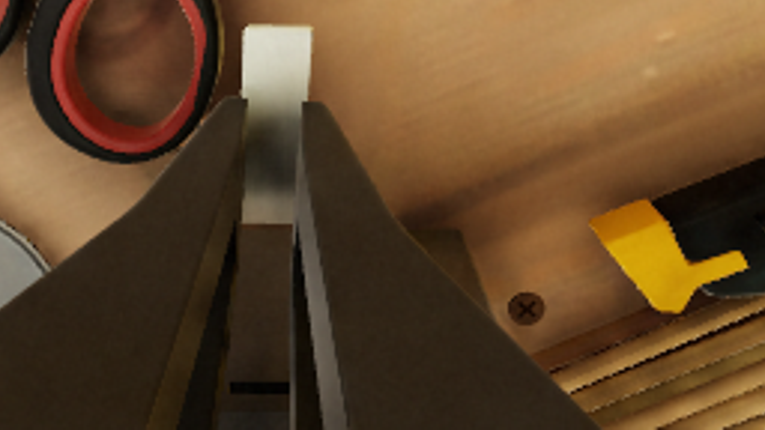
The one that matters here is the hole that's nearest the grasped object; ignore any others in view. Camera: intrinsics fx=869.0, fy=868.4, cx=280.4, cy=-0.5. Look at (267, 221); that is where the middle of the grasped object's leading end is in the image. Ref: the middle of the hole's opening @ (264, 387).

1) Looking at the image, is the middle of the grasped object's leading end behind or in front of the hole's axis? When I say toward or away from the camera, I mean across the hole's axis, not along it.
behind
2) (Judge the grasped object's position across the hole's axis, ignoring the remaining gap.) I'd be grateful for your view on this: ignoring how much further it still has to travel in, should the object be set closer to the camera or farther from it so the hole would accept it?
closer
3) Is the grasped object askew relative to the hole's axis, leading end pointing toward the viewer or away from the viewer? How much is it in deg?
13° away
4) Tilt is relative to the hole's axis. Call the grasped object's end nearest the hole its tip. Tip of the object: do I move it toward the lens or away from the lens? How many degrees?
Toward the lens, 13°
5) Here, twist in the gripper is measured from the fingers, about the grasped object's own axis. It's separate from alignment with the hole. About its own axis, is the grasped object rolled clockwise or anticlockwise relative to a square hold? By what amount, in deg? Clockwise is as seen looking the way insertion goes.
1° anticlockwise
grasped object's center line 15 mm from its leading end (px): (272, 129)
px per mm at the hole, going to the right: 7.6
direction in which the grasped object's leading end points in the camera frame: [-0.04, 0.90, 0.43]
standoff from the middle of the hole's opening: 19.5 mm
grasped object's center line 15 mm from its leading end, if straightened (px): (266, 117)
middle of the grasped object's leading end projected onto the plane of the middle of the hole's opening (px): (269, 348)
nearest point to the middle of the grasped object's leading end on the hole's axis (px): (261, 252)
